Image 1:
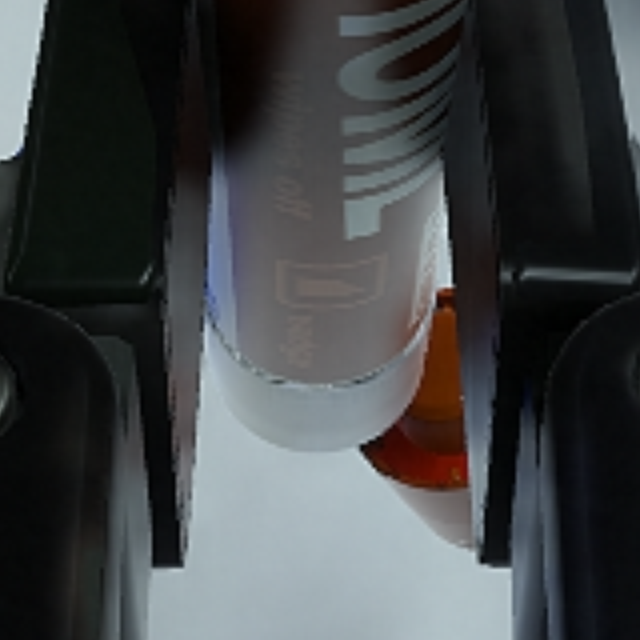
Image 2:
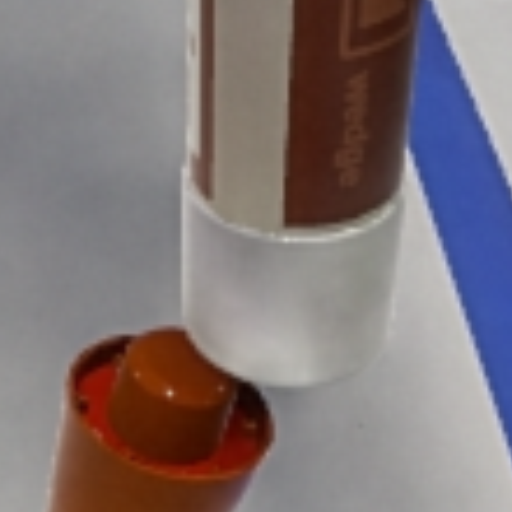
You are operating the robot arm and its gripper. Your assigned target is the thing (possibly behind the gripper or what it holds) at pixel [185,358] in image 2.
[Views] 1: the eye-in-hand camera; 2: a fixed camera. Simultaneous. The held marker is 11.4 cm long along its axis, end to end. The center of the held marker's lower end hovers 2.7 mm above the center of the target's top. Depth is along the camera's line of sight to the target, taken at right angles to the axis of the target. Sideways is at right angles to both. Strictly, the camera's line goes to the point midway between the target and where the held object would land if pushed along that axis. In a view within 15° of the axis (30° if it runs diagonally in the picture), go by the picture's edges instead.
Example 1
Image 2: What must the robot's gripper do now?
Swing the held marker's top 13 degrees to the right and 7 degrees away from the viewer, pivoting on its leading end. Move the held marker 0.69 cm to the left and 0.68 cm toward the viewer. Then guide it straight on.
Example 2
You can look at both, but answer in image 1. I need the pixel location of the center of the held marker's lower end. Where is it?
[317, 351]
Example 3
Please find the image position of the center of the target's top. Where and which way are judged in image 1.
[437, 360]
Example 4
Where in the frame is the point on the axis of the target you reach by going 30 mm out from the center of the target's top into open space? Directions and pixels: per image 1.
[362, 189]
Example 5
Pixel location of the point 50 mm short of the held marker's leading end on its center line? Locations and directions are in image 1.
[326, 79]
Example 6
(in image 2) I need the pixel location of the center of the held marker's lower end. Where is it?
[285, 319]
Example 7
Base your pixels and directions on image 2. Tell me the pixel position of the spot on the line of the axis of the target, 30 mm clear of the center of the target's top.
[284, 71]
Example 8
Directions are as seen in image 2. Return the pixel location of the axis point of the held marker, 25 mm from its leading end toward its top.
[297, 87]
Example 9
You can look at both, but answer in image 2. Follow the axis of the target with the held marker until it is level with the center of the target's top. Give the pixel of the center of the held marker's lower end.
[276, 342]
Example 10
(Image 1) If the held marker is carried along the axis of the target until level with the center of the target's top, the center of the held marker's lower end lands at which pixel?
[324, 364]
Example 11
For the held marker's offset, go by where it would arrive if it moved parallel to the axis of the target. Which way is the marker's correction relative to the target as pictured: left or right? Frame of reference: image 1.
Right
